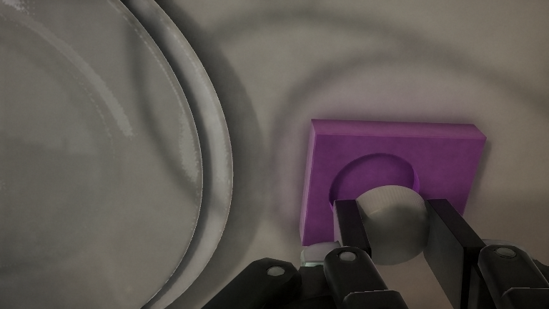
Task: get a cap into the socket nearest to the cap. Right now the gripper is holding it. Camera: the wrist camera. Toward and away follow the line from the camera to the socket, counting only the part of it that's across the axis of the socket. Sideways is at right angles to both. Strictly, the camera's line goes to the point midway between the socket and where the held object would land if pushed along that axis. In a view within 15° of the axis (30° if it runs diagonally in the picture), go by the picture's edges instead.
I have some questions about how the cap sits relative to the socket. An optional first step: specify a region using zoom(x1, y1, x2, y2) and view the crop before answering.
zoom(280, 110, 450, 280)
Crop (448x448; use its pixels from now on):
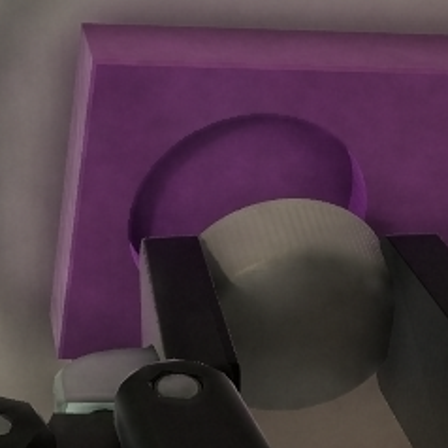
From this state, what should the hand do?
Tilt the cap's tail end 3 deg right and 3 deg to the near side, pivoting on its leading end. Move the cap 2.0 mm to the near side. Then slide it straight in.
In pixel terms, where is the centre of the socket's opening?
(247, 219)
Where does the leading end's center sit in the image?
(277, 285)
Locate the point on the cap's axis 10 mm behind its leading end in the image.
(295, 336)
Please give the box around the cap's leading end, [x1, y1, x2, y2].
[169, 197, 385, 365]
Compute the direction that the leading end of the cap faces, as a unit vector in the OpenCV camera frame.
[-0.04, -0.53, 0.84]
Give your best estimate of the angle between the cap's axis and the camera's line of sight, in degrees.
42
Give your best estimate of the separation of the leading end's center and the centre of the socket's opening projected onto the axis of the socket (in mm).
13.2
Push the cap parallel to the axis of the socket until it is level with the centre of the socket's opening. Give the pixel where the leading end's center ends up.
(252, 229)
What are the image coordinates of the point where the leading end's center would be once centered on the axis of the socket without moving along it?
(271, 274)
